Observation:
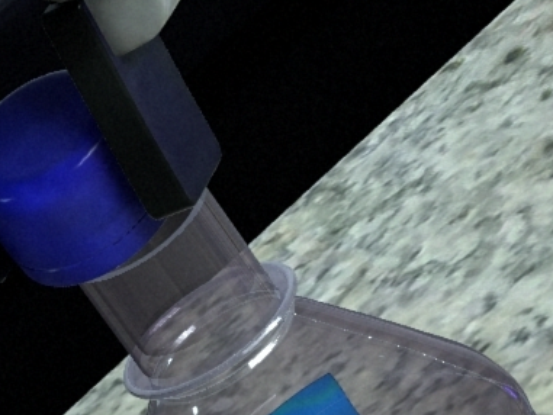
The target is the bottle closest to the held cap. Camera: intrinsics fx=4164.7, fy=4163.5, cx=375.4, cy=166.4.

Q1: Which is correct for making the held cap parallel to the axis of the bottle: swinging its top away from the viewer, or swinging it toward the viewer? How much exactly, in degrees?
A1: away, 15°
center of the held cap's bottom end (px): (99, 212)
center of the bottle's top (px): (138, 229)
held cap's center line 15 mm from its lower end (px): (48, 151)
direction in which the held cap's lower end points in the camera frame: [0.49, 0.63, 0.60]
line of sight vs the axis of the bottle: 69°
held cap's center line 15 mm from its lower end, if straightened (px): (46, 138)
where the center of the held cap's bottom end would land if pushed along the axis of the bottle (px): (120, 241)
